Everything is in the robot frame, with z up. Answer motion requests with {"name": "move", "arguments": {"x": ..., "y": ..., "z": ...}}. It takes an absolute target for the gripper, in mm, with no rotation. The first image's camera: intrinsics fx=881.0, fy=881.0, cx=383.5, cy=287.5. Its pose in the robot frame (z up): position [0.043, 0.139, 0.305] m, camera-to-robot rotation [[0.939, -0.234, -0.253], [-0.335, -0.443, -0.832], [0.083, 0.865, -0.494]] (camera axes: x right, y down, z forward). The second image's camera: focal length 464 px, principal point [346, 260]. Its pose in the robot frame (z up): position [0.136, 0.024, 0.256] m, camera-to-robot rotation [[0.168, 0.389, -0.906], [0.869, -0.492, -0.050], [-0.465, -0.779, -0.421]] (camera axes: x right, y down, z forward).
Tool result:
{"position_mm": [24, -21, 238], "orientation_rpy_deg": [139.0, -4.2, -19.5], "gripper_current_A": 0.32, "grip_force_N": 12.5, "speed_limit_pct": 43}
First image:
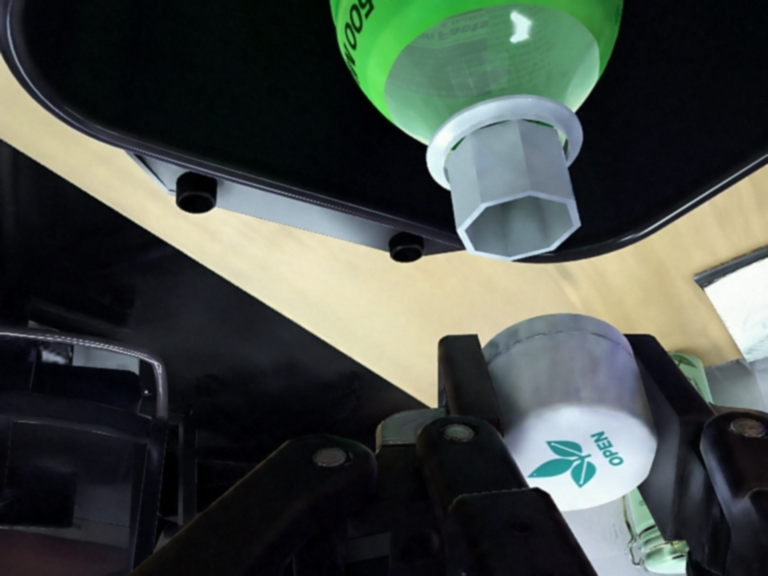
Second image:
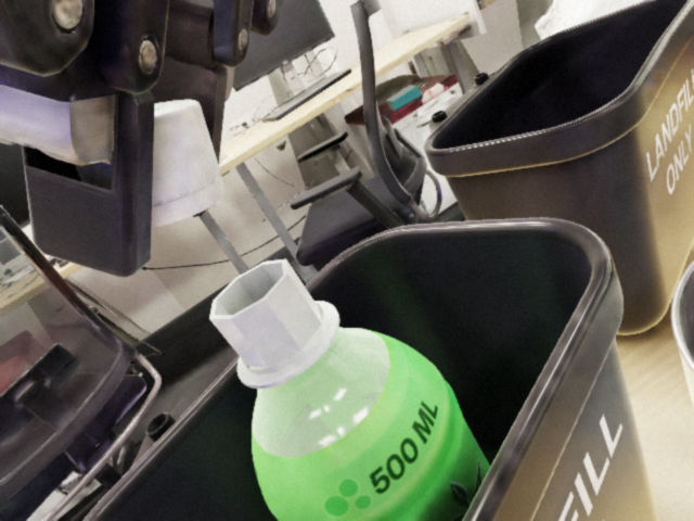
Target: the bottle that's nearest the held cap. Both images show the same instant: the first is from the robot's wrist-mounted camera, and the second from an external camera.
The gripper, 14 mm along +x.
{"name": "move", "arguments": {"x": 38, "y": -21, "z": 238}}
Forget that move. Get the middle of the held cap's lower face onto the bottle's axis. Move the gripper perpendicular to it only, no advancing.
{"name": "move", "arguments": {"x": 24, "y": -16, "z": 238}}
